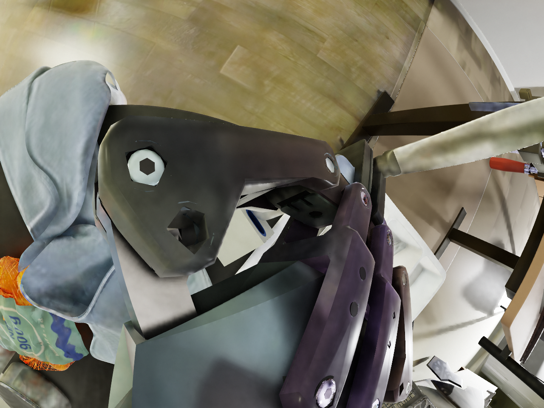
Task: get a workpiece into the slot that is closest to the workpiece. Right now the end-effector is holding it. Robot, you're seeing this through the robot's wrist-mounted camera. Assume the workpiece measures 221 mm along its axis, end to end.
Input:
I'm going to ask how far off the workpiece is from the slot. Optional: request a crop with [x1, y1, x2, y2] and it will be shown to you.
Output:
[200, 150, 300, 250]
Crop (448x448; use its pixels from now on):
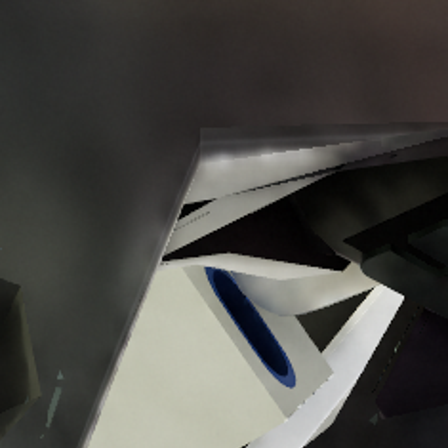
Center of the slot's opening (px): (250, 323)
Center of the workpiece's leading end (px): (234, 270)
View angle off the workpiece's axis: 35.5 degrees
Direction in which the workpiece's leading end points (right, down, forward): [-0.62, 0.20, 0.76]
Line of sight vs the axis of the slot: 55.7 degrees
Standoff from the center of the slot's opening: 2.5 mm
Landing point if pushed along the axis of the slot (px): (224, 277)
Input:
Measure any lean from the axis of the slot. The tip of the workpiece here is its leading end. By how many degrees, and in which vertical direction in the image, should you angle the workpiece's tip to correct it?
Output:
10.9° down
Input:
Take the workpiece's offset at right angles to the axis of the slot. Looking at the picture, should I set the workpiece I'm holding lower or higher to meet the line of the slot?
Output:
lower
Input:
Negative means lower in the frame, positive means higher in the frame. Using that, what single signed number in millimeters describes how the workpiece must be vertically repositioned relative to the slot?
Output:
-9.2 mm
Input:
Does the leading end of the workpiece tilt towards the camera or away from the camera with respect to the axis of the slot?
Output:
Away
